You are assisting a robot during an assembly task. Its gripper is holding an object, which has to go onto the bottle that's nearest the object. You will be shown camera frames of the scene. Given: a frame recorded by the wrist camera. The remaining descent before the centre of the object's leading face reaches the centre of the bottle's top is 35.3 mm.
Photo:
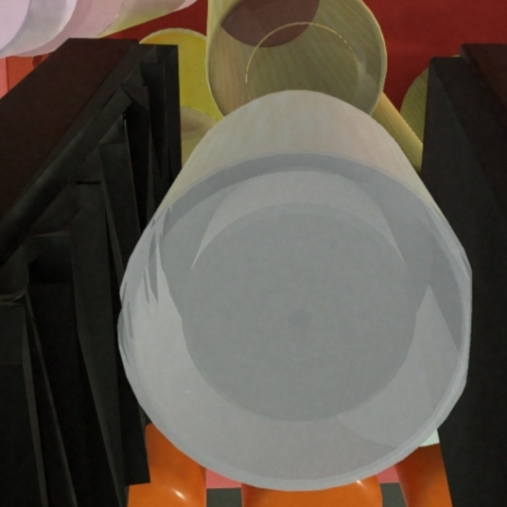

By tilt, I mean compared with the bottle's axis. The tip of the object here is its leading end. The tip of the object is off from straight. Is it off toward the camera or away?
away
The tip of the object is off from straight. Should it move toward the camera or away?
toward
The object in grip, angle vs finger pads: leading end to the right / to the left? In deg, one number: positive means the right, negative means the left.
-1
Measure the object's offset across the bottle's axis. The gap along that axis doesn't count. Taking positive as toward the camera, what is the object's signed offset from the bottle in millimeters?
-2.4 mm
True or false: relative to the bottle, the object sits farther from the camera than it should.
True
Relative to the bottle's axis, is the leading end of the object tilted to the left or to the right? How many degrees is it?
2° right
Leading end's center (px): (297, 186)
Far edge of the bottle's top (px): (321, 131)
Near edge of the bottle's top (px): (284, 26)
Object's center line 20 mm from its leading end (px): (298, 231)
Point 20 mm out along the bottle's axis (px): (319, 116)
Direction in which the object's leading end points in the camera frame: [-0.03, -0.19, 0.98]
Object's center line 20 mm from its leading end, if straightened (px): (318, 262)
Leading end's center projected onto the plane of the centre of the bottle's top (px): (275, 105)
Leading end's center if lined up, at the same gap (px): (335, 153)
